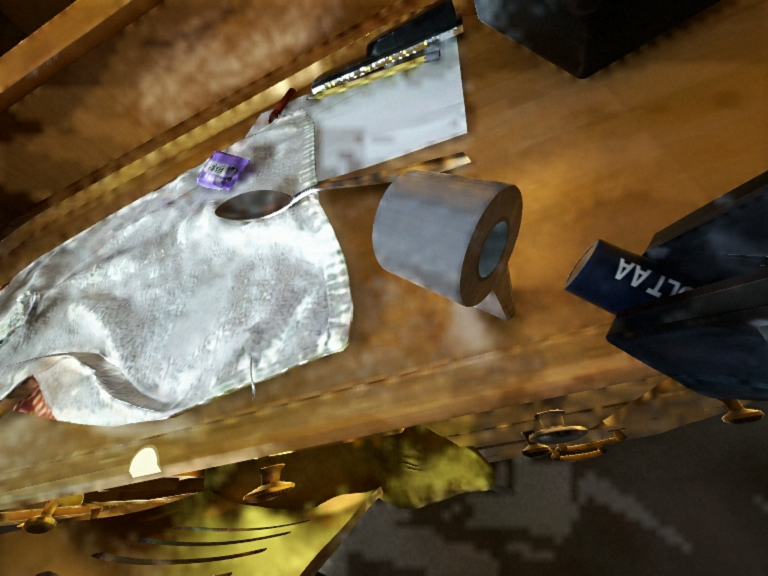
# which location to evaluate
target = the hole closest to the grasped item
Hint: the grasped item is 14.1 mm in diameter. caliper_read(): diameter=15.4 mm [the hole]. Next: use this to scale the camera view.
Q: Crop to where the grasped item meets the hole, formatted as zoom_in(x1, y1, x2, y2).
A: zoom_in(430, 70, 740, 380)
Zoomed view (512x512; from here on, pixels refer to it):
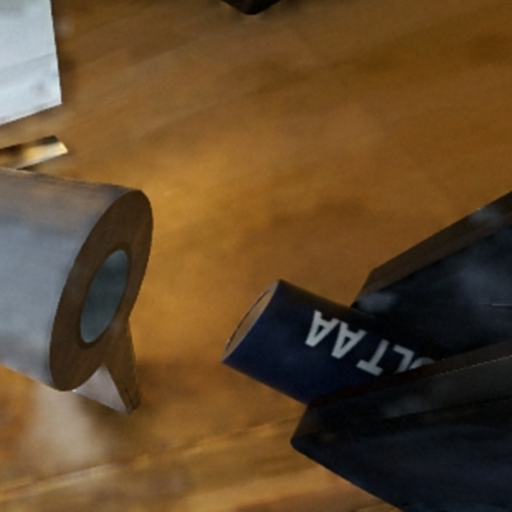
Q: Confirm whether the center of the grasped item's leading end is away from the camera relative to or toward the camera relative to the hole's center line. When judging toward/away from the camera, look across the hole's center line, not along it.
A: away
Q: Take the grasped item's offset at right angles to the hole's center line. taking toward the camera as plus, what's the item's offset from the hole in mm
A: -6.4 mm
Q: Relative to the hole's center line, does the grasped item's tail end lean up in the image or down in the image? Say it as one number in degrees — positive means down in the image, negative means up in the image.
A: 9
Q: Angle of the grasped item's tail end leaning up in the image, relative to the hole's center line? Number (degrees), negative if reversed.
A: -9
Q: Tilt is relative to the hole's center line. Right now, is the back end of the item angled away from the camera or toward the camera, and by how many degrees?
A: Away from the camera, 13 degrees
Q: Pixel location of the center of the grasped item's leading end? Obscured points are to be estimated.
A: (245,320)
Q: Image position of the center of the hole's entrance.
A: (105,297)
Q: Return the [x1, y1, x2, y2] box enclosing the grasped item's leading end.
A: [216, 277, 278, 362]
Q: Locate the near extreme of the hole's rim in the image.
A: (87,293)
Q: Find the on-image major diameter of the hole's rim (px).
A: 98
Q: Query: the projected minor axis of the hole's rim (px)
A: 33
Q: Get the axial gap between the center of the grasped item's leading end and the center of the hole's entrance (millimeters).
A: 18.6
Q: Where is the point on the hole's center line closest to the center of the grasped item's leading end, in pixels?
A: (232,336)
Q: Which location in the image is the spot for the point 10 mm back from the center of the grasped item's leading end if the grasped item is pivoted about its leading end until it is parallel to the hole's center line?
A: (329,344)
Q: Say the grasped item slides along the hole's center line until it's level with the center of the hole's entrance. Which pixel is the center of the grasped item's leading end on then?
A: (123,286)
